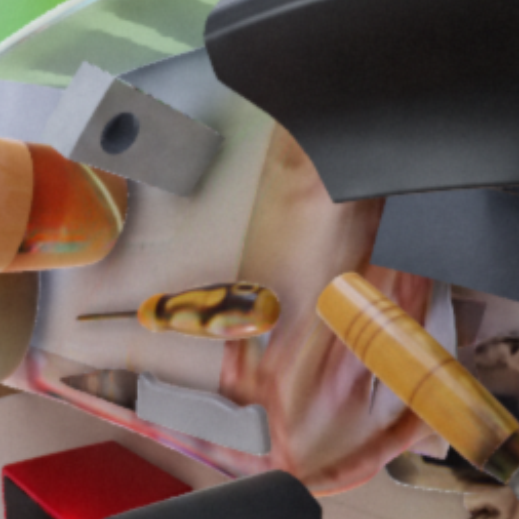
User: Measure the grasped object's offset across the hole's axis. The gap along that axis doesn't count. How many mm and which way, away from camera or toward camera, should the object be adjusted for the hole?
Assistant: 4 mm away from the camera.

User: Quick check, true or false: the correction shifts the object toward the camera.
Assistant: False

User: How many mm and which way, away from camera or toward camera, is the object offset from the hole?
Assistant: 4 mm toward the camera.

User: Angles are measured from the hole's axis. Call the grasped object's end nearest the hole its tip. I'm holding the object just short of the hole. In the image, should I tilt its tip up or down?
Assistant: Down

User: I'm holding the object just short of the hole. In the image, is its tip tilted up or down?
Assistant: Up

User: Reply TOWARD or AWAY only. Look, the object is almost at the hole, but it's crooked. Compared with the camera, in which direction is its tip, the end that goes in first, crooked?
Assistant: AWAY

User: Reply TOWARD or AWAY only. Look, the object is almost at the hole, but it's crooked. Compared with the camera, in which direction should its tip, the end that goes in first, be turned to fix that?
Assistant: TOWARD
